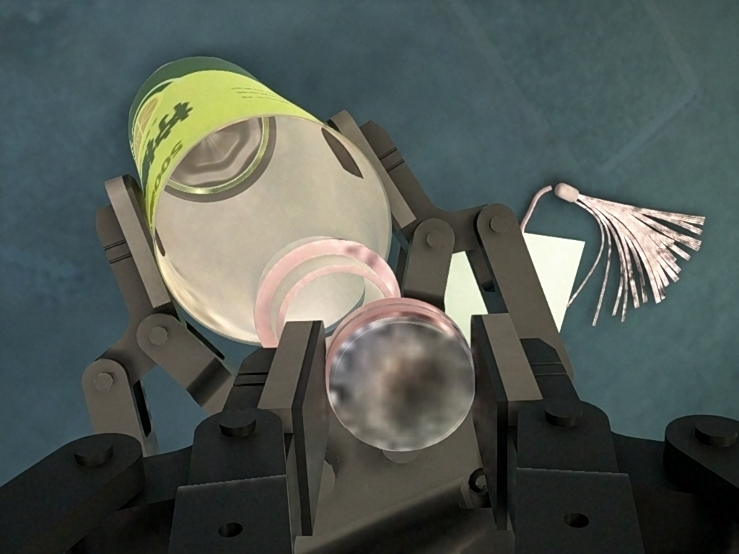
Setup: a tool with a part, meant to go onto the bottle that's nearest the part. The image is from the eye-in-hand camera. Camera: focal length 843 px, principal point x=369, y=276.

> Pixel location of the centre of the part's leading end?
x=398, y=367
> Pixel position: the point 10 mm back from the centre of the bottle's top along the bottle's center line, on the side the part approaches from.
x=349, y=343
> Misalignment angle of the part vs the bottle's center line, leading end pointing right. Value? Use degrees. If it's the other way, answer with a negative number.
+16
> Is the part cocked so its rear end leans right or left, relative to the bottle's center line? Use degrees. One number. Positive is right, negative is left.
-16
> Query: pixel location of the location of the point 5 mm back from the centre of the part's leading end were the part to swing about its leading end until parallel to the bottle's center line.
x=405, y=378
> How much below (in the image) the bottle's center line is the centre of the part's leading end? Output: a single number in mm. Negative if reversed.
+5
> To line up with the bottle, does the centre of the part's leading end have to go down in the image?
no
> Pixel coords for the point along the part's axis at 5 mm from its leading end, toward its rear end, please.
x=398, y=377
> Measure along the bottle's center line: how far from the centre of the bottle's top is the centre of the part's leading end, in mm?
12 mm
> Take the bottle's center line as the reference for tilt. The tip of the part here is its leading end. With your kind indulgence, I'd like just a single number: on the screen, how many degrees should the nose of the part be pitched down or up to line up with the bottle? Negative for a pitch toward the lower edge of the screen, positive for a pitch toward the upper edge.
+3°
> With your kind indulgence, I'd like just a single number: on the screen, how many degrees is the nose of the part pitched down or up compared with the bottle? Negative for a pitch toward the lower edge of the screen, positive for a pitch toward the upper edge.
-3°
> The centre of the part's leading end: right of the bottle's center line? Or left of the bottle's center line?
right
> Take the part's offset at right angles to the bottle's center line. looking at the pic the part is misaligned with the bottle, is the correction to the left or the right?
to the left
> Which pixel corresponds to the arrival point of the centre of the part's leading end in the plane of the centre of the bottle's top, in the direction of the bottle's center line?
x=381, y=343
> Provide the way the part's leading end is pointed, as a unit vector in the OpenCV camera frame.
[0.03, -0.28, 0.96]
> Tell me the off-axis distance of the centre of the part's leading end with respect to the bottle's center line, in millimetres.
10 mm
